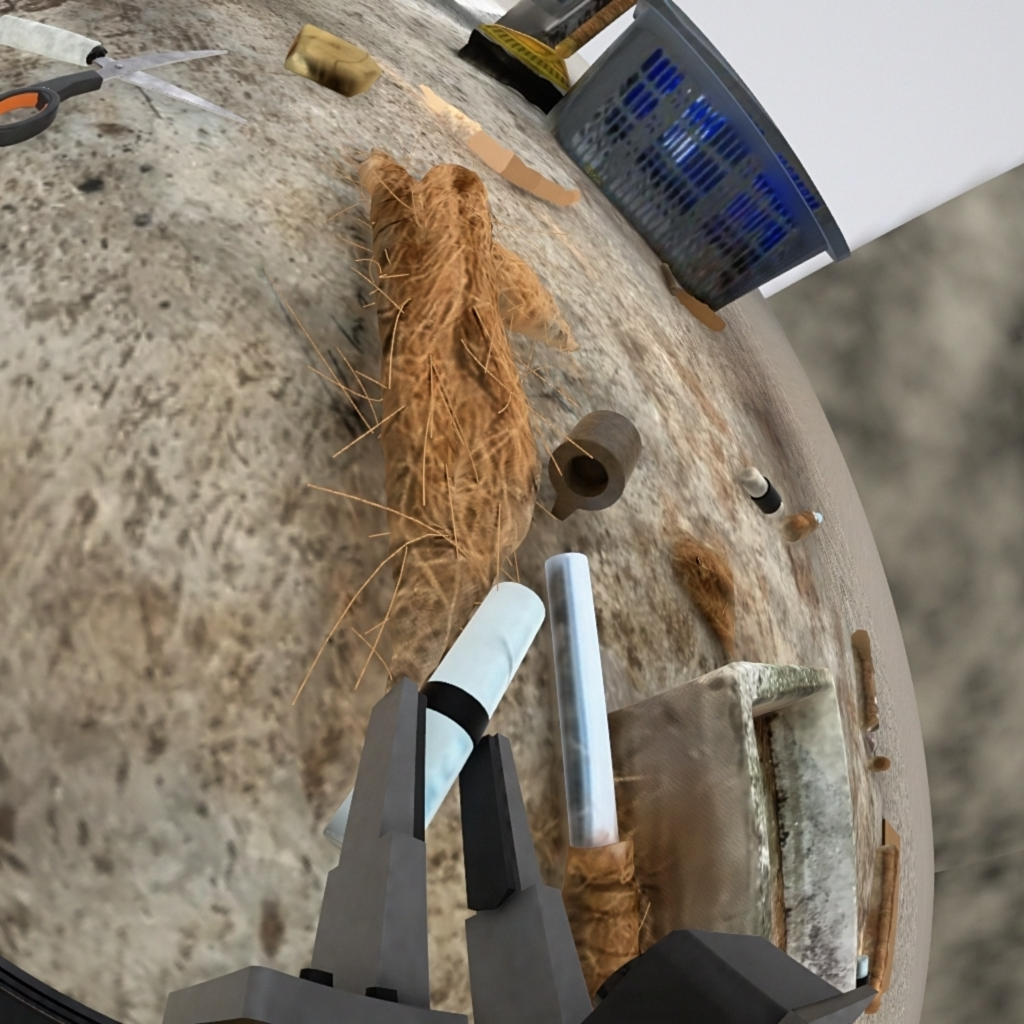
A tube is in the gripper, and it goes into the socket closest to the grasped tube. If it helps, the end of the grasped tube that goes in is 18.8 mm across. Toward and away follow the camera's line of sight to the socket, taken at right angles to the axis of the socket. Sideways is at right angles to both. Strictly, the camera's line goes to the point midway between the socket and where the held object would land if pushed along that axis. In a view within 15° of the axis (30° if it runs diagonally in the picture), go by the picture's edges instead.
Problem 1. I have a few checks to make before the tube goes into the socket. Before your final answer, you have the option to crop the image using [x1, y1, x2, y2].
[270, 360, 740, 830]
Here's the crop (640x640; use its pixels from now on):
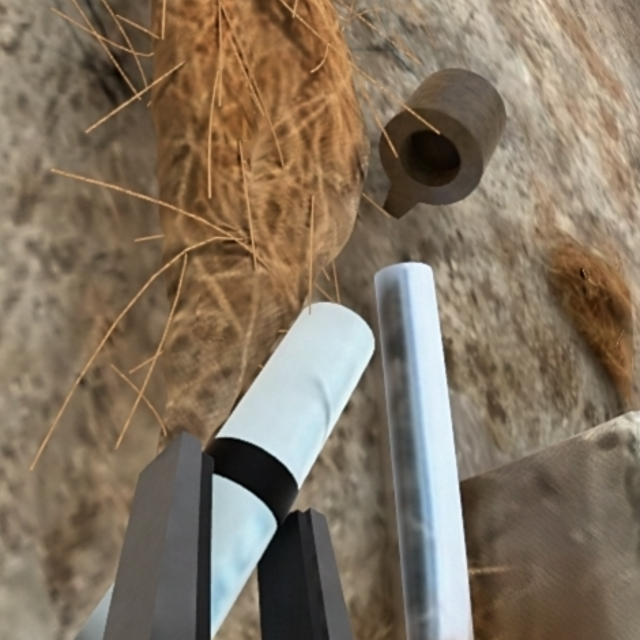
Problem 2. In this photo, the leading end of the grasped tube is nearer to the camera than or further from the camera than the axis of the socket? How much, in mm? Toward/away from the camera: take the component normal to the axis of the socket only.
2.3 mm nearer
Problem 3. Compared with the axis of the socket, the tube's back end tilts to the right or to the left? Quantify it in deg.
1° right
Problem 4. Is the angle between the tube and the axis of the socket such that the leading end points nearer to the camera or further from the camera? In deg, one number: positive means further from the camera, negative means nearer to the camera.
1
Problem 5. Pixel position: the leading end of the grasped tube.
(336, 333)
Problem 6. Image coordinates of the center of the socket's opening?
(429, 158)
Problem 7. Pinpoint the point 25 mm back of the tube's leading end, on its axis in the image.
(290, 410)
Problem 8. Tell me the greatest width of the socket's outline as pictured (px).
65
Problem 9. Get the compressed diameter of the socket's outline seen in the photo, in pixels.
54
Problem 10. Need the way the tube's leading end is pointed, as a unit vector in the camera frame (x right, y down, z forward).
[0.39, -0.51, 0.77]
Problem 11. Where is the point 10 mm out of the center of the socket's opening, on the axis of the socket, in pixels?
(420, 173)
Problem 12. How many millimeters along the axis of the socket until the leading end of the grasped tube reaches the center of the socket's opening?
86.5 mm
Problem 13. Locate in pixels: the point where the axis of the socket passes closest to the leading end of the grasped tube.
(316, 328)
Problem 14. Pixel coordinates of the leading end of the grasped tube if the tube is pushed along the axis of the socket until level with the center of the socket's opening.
(444, 161)
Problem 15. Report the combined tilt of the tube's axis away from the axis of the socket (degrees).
1
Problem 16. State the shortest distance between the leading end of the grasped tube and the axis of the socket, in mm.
5.1
